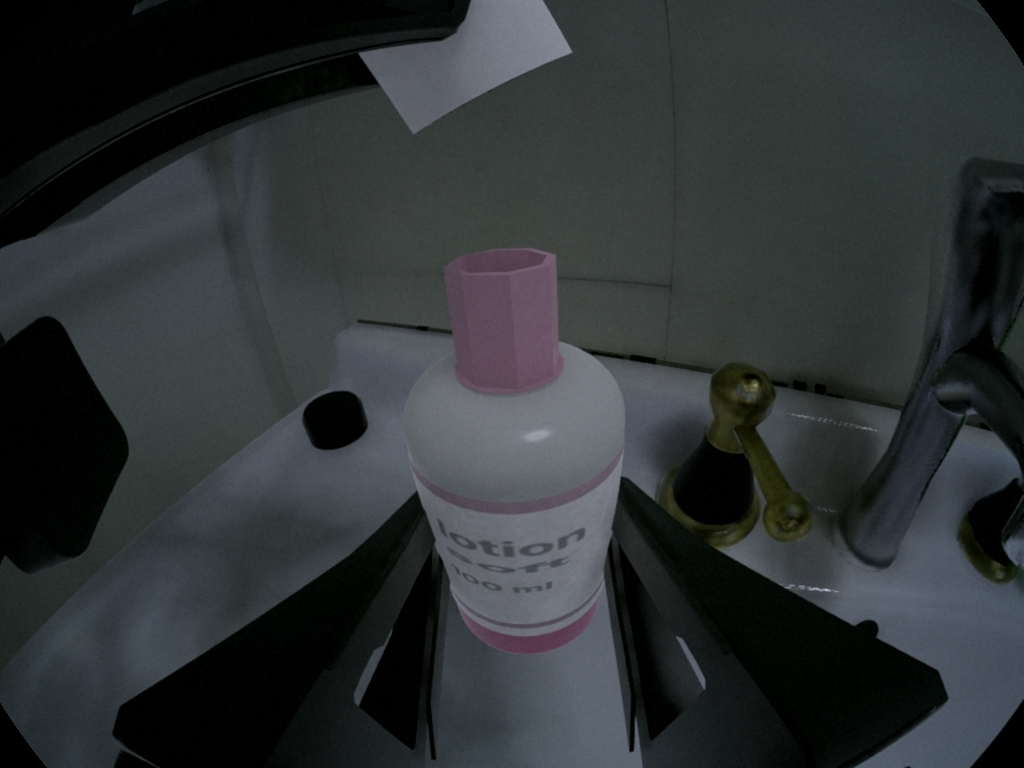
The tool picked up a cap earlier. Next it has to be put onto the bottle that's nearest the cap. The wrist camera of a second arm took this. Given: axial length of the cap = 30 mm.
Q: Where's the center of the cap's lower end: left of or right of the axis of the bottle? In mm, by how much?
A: right, 0.9 mm

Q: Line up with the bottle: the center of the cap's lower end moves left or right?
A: left

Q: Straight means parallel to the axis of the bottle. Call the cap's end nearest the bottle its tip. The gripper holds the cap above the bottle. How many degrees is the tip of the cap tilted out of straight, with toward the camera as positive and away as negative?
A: -9°

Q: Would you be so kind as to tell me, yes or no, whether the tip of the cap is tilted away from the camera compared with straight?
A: Yes

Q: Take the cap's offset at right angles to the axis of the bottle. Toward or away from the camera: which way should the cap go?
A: Away from the camera

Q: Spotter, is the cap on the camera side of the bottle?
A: Yes

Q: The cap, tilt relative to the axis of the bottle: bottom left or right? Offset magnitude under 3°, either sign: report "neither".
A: right

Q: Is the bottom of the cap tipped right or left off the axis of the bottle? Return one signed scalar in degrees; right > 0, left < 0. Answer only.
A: +24

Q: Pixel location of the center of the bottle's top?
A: [499, 259]

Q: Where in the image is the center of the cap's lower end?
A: [491, 90]

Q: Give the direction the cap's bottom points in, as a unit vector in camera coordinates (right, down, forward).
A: [0.47, 0.66, 0.58]

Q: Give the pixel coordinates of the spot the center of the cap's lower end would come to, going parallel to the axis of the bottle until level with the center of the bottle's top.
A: [506, 273]
